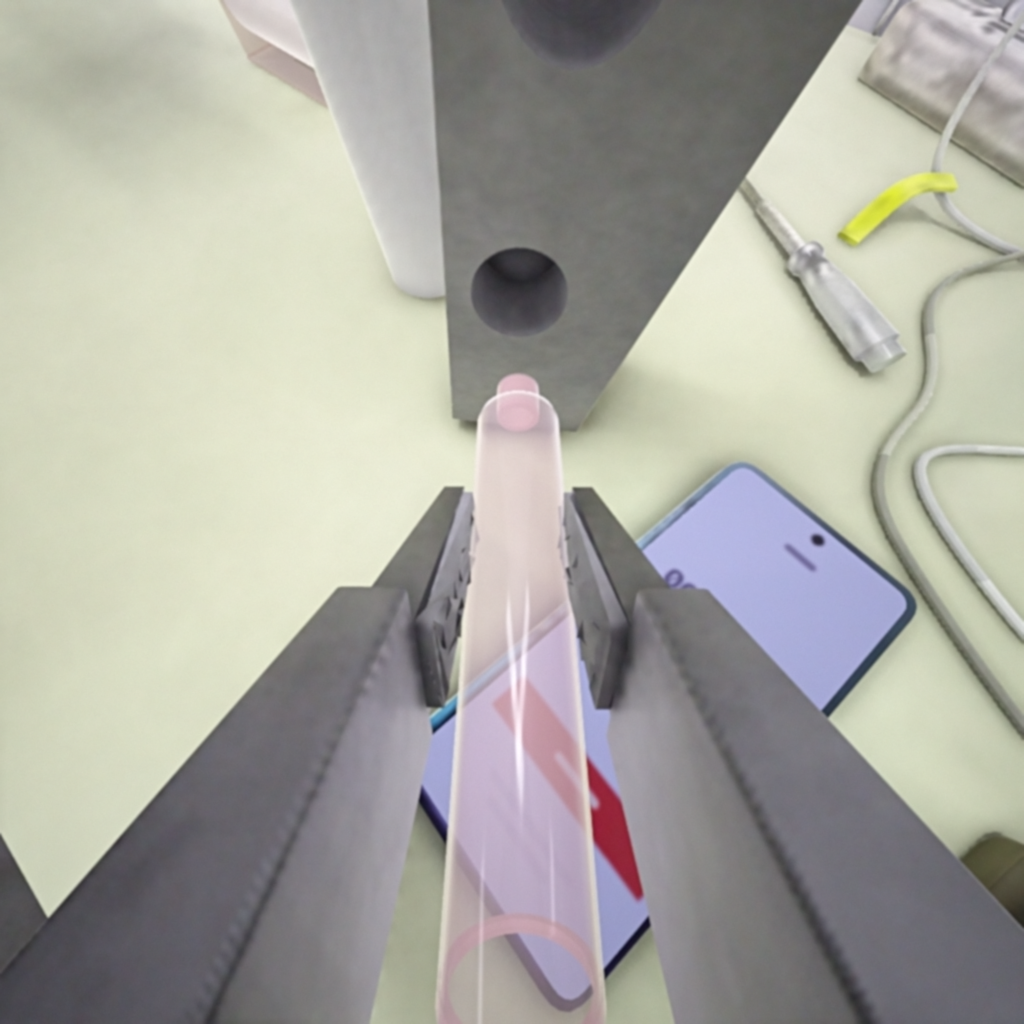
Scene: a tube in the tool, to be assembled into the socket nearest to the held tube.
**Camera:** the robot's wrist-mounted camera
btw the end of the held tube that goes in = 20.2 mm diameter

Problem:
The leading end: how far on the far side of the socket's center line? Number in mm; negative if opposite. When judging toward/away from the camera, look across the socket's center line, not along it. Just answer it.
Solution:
11.8
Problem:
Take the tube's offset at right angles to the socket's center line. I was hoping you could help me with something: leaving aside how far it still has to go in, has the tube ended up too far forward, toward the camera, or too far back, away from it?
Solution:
back
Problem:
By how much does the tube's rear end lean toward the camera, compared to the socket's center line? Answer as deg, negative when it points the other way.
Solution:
8.4
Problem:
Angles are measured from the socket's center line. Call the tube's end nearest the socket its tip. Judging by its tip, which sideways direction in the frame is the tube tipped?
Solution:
Left
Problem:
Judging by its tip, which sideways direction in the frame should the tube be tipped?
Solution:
Right
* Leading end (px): (517, 389)
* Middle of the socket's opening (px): (519, 298)
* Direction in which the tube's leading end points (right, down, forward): [0.00, -0.91, 0.41]
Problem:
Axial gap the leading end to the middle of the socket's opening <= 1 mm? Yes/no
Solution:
No
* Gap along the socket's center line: 17.3 mm
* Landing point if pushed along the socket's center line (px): (519, 336)
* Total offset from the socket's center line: 11.9 mm
